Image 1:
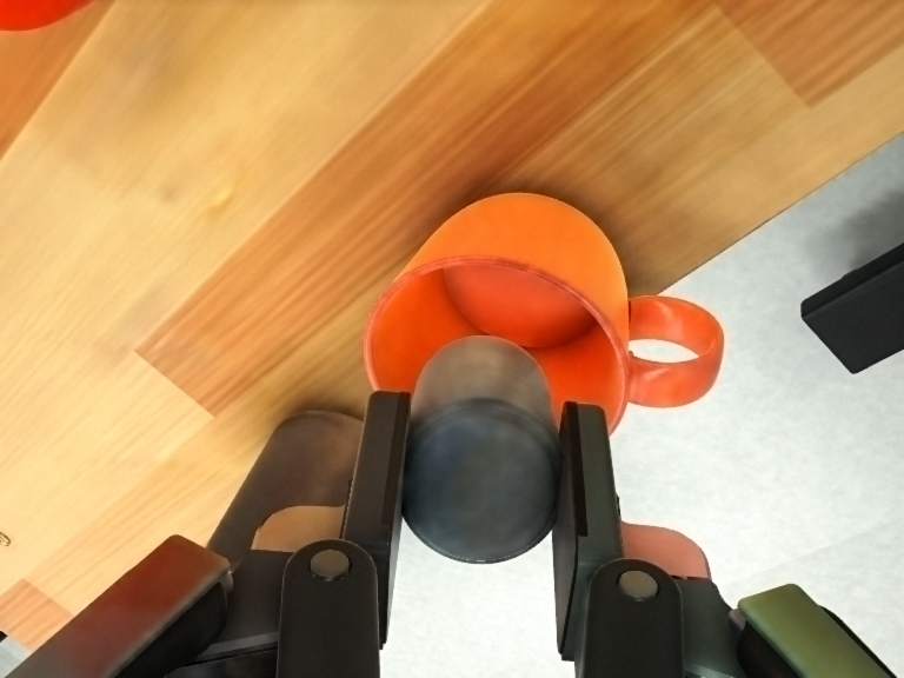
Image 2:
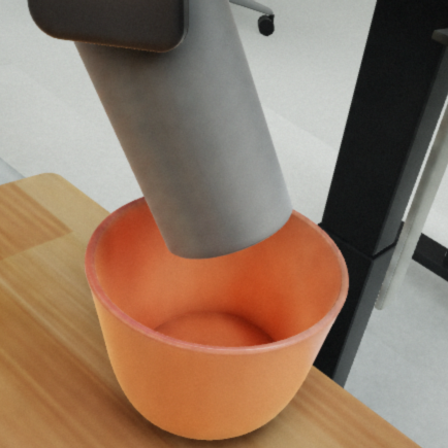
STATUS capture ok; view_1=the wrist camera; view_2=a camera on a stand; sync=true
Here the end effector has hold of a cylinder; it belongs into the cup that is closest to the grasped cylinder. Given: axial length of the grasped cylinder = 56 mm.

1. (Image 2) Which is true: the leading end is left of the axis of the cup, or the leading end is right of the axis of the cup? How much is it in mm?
right, 0.6 mm
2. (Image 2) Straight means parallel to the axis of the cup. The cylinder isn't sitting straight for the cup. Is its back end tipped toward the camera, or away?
Away
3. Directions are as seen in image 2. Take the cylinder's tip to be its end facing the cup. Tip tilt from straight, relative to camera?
11.3° toward the camera.
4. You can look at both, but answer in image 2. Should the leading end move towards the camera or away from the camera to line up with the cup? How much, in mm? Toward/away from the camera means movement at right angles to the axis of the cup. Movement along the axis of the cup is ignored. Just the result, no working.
away, 0.3 mm
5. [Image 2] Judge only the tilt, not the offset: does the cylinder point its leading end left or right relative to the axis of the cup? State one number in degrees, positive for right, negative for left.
25.5
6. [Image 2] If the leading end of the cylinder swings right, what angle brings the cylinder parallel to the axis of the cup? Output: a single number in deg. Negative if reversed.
-25.5
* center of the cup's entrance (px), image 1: [492, 373]
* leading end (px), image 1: [482, 401]
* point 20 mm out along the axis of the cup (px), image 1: [471, 434]
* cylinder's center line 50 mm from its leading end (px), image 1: [480, 480]
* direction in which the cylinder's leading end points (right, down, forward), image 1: [0.03, -0.20, 0.98]
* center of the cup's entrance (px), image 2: [224, 256]
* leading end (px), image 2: [231, 226]
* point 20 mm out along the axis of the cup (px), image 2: [233, 180]
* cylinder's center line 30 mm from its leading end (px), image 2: [177, 86]
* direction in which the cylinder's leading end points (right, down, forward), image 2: [0.23, 0.82, 0.53]
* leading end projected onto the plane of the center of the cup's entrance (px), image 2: [227, 257]
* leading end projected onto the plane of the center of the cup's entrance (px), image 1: [491, 375]
